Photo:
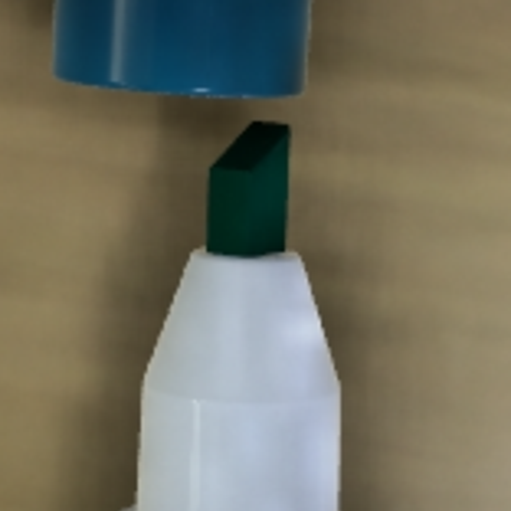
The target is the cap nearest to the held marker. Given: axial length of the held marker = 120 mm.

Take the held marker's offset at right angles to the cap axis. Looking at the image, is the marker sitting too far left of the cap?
No

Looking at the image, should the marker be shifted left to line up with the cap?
Yes

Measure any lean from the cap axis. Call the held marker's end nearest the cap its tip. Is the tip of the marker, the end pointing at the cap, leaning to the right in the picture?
No
